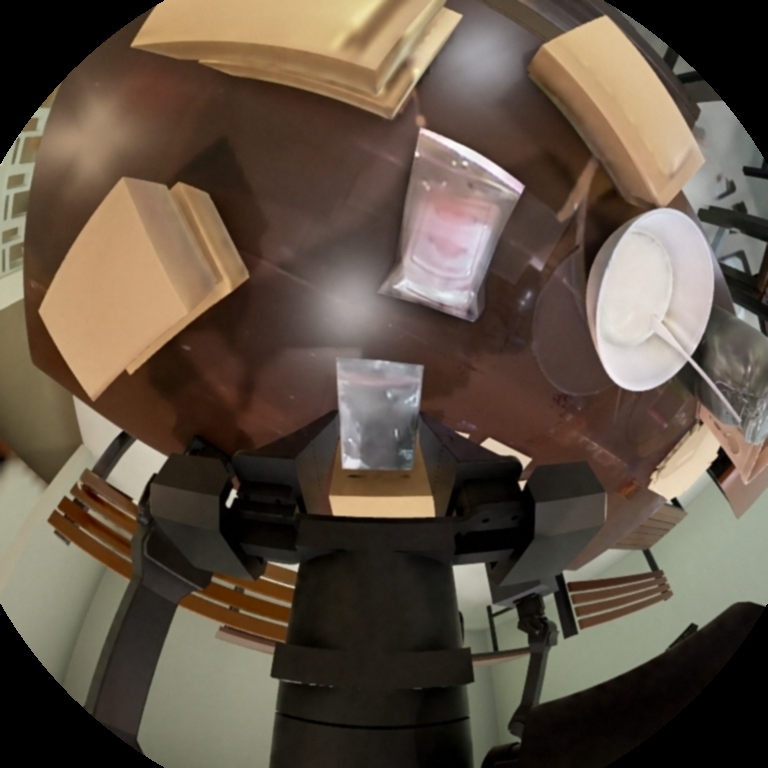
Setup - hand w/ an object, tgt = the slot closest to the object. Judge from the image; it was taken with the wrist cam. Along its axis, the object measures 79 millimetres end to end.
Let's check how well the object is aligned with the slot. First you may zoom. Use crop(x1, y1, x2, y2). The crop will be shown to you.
crop(260, 300, 530, 570)
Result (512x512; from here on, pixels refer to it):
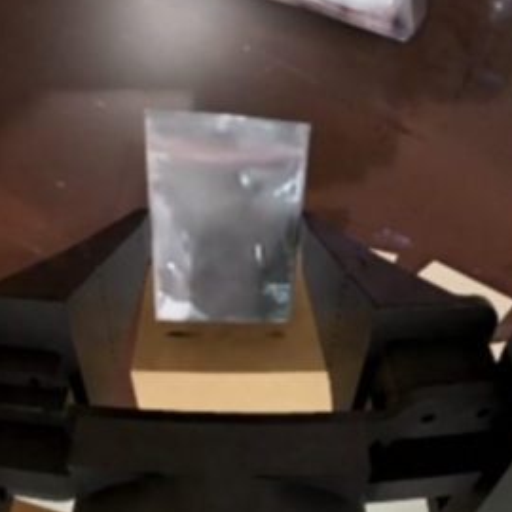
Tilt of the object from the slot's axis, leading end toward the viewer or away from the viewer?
Toward
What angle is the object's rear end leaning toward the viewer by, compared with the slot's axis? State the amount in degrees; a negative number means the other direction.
-8
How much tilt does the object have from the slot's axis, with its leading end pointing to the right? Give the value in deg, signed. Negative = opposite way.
-1
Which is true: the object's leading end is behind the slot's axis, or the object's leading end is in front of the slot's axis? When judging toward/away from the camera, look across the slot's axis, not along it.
In front
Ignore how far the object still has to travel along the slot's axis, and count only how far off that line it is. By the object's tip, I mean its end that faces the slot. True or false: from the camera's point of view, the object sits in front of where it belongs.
True
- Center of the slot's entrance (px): [224, 335]
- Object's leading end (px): [222, 322]
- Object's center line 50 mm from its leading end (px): [222, 198]
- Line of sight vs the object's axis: 50°
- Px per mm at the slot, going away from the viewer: 1.8
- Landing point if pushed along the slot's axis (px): [224, 366]
